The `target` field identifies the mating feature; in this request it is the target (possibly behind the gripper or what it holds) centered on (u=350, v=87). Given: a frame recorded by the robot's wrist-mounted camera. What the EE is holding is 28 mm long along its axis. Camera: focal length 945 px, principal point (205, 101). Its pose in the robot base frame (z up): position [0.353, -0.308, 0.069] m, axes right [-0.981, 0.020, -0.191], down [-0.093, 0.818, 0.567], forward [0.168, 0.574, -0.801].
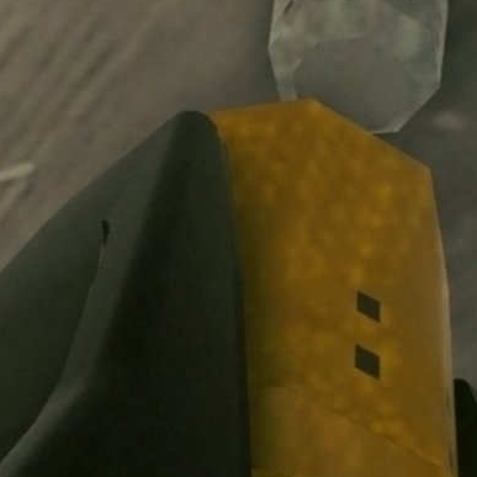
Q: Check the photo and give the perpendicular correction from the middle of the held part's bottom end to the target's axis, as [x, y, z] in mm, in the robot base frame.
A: [-4.4, -1.3, 0.0]
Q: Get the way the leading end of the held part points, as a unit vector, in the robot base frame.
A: [0.06, 0.04, -1.00]
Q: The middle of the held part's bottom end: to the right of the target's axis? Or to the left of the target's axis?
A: Left
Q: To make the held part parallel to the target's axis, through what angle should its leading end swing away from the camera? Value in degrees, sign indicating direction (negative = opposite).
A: -3
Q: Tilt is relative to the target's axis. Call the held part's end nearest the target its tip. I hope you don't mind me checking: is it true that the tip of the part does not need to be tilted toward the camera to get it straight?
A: No
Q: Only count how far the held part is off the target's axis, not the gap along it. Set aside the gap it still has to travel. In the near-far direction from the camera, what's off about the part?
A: It's too far from the camera.
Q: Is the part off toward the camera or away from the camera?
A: away from the camera
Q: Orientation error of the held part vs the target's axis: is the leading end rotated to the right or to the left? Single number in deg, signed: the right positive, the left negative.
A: -3
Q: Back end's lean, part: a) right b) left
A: a
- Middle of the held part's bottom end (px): (275, 237)
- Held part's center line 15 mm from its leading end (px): (259, 388)
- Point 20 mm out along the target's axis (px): (333, 231)
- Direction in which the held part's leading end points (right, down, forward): [0.13, -0.54, 0.83]
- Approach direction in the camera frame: [0.19, -0.57, 0.80]
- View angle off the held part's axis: 41°
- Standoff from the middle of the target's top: 20.0 mm
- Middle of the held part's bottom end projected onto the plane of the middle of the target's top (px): (303, 94)
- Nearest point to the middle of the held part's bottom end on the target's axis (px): (333, 231)
